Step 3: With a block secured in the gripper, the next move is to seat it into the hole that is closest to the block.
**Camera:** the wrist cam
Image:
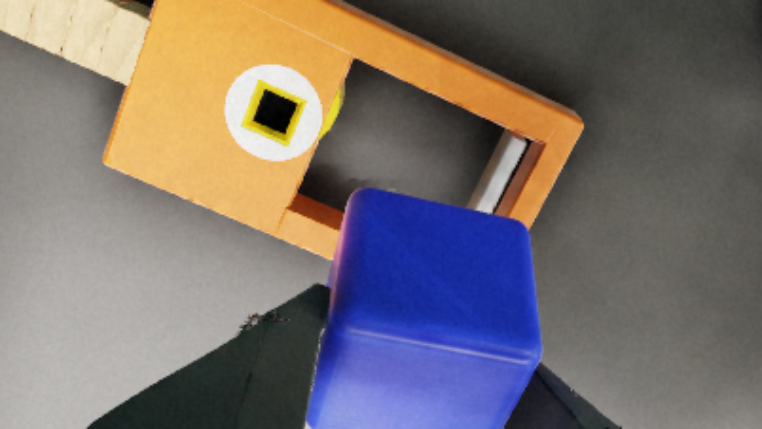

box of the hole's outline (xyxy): [286, 54, 545, 286]
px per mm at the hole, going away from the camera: 3.6
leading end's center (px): (422, 258)
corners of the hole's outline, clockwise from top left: (351, 54), (545, 144), (471, 286), (286, 207)
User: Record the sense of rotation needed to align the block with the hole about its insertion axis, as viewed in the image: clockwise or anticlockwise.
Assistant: clockwise
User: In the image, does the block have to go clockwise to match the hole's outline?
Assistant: Yes.
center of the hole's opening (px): (414, 176)
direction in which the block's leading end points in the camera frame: [0.01, -0.67, 0.74]
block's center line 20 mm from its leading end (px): (420, 322)
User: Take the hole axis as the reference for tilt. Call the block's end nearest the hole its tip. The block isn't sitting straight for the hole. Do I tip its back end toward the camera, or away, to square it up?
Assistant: Toward
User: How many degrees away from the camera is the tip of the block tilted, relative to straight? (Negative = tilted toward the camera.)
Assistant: -22°
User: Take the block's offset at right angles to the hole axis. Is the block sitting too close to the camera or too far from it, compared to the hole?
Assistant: Too far
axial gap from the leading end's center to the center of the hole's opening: 31 mm
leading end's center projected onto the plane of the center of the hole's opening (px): (422, 216)
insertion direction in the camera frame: [-0.01, -0.34, 0.94]
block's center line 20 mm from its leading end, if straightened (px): (422, 293)
